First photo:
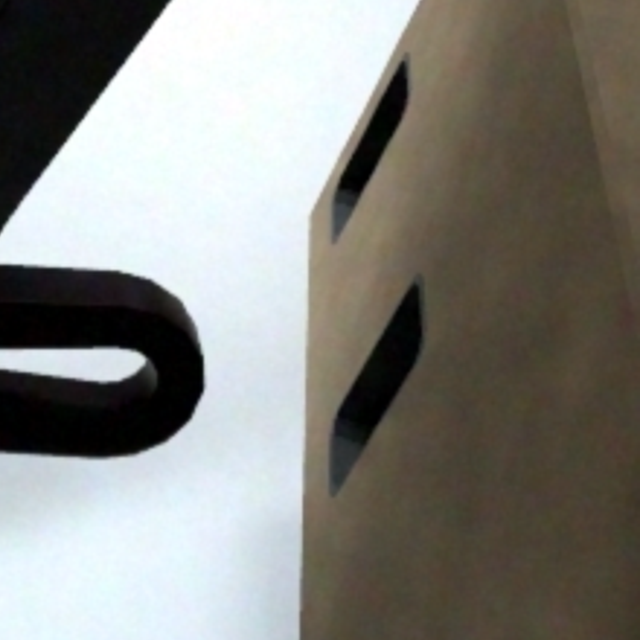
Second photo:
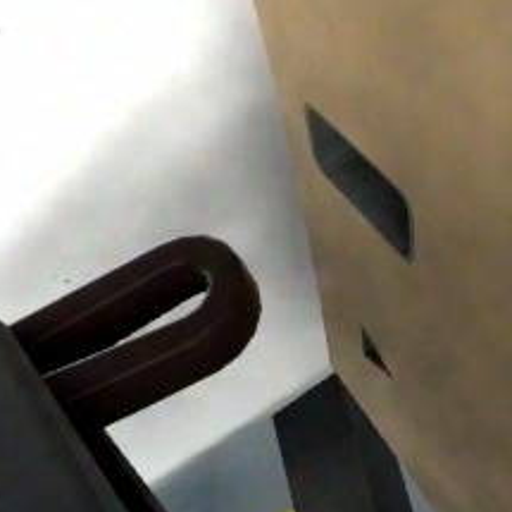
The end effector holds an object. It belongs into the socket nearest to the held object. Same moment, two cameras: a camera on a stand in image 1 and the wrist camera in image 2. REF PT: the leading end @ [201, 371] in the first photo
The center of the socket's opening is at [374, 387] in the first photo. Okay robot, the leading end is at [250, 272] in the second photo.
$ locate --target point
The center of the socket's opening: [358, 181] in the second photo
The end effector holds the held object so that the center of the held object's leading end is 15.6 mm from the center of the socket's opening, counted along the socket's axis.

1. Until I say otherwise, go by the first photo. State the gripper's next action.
Tilt the object's back end 14° up in the image, pivoting on its leading end. Twist it 7° clockwise, as seen from its back end. Shift the object 0.33 cm up in the image and 0.33 cm farther from the camera. Then guide it straight in.

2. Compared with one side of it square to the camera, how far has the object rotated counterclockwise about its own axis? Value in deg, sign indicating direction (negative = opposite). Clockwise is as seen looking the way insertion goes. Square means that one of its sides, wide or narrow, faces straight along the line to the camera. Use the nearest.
-33
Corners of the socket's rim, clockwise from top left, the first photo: [418, 273], [422, 350], [332, 498], [332, 419]
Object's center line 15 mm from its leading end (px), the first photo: [32, 361]
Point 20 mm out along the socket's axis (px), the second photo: [212, 274]
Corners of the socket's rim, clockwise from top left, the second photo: [305, 102], [408, 200], [409, 264], [317, 166]
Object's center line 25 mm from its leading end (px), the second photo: [67, 368]
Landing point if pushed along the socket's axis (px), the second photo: [357, 203]
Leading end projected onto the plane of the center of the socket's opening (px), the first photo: [372, 425]

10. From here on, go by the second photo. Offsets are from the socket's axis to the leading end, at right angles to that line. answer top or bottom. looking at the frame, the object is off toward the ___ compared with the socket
bottom

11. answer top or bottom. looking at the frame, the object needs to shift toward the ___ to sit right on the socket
top

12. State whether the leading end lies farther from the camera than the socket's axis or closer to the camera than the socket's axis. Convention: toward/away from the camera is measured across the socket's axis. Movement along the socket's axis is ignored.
Farther

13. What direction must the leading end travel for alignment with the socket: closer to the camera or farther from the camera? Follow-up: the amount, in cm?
Closer, 0.42 cm

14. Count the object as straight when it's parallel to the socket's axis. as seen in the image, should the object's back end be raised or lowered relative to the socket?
it should be lowered.

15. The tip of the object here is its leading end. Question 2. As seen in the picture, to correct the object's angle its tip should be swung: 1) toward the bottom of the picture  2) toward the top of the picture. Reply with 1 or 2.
2
